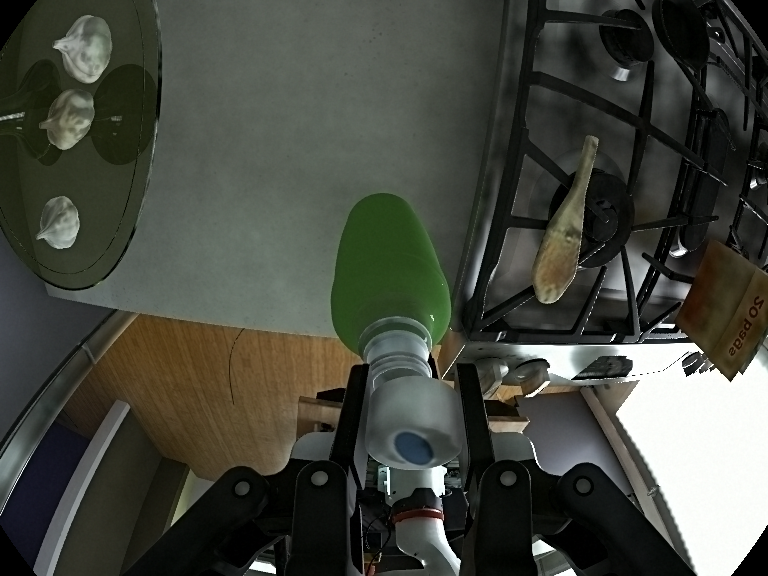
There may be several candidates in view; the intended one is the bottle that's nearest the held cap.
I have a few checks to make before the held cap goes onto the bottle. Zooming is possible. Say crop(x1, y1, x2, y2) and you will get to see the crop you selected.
crop(340, 280, 530, 470)
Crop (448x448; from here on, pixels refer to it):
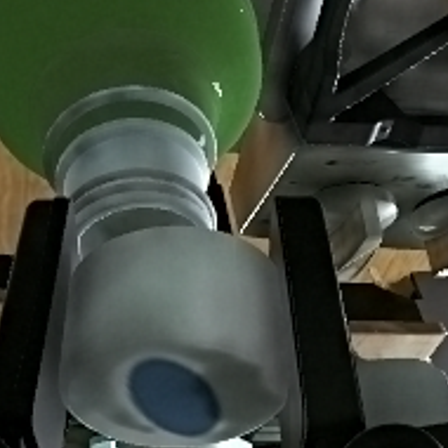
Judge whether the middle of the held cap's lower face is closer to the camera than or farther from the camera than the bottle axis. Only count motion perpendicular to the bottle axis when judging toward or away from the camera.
Closer
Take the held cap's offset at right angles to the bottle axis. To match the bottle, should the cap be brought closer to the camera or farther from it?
Farther
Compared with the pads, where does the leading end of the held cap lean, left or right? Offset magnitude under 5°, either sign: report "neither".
neither
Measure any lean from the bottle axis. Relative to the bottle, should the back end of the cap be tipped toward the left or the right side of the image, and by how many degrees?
Toward the right side, 6 degrees
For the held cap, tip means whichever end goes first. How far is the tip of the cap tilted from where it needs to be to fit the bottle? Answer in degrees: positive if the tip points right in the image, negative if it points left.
+6°
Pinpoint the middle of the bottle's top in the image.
(139, 255)
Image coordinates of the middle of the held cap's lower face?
(175, 298)
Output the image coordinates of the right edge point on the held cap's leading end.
(282, 291)
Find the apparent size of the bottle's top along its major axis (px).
154
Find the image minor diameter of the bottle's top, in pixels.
101
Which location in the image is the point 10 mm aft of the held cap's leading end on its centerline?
(175, 356)
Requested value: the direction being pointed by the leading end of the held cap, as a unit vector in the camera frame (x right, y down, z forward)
[0.07, -0.50, 0.87]
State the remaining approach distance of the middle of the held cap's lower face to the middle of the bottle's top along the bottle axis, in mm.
18.6 mm
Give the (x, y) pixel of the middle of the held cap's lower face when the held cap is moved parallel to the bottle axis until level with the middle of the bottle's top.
(163, 207)
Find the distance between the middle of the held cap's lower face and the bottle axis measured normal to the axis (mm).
11.7
